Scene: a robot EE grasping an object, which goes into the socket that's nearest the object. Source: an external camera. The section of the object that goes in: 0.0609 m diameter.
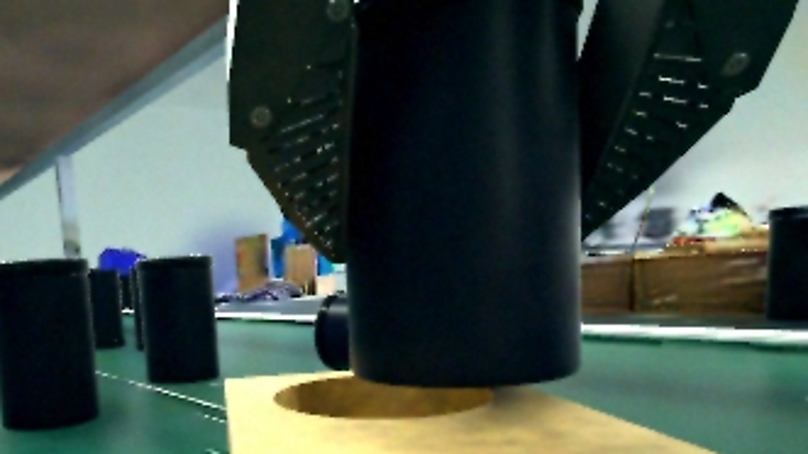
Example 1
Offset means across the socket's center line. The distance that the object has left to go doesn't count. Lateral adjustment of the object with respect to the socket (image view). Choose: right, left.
Left
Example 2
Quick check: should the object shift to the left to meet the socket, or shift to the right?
It should shift to the left.
